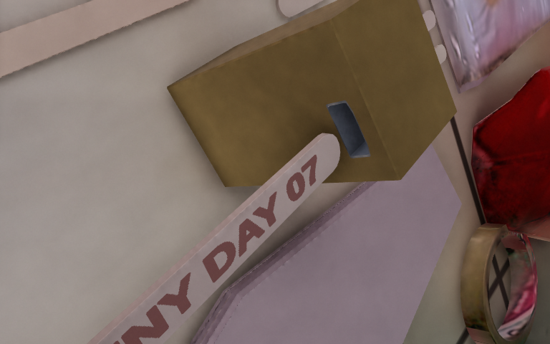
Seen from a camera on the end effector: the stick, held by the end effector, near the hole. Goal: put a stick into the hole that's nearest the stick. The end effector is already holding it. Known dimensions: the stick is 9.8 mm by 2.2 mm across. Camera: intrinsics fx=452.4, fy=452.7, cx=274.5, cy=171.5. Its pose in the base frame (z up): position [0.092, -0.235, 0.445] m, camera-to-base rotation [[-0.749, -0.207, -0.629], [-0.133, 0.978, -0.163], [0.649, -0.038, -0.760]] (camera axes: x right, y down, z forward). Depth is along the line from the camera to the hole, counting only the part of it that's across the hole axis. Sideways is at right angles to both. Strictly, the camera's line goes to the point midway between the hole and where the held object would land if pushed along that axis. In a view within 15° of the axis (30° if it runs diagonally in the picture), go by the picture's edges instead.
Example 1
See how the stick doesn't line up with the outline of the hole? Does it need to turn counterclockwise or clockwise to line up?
counterclockwise
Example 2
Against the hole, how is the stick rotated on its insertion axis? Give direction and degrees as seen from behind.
Clockwise 13°
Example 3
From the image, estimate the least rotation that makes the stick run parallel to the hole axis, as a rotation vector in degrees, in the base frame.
[0, 0, 0]
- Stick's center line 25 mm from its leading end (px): [271, 205]
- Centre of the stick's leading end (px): [336, 143]
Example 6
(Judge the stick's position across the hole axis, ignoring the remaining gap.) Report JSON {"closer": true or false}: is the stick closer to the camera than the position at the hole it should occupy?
{"closer": false}
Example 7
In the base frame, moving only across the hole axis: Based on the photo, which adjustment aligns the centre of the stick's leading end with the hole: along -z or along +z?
+z
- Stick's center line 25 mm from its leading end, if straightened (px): [271, 205]
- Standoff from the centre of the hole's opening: 2.6 mm
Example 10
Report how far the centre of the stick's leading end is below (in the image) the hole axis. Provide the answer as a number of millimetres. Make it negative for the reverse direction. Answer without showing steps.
0.1
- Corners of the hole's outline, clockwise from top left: [327, 106], [347, 102], [371, 154], [350, 156]
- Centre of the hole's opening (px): [349, 130]
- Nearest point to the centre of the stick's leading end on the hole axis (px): [343, 135]
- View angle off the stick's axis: 48°
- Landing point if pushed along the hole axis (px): [341, 138]
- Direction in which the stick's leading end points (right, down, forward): [0.62, -0.55, 0.56]
